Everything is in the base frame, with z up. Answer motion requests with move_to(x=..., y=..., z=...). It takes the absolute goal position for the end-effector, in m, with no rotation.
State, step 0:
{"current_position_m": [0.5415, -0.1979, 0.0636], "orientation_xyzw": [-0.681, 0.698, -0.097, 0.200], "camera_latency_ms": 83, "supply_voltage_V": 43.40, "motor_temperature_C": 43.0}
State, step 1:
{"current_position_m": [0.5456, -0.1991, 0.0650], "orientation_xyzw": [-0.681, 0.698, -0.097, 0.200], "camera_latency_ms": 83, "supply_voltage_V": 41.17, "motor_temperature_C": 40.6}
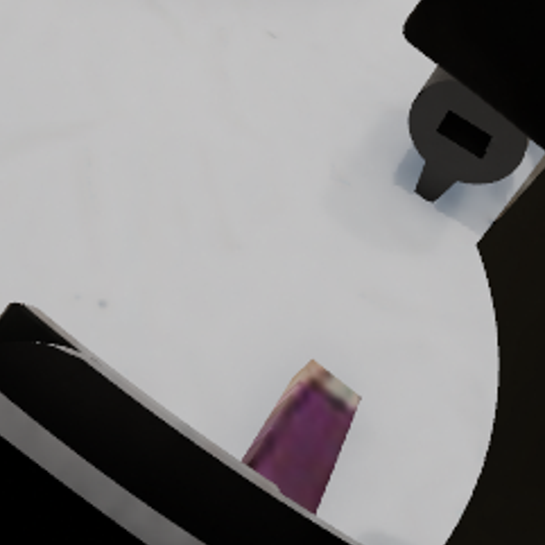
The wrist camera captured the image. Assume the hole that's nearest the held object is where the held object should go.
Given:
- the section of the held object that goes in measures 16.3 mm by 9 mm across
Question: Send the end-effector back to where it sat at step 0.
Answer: move_to(x=0.5415, y=-0.1979, z=0.0636)

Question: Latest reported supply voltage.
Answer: 41.17 V

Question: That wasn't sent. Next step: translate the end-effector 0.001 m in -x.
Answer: move_to(x=0.5446, y=-0.1991, z=0.0650)
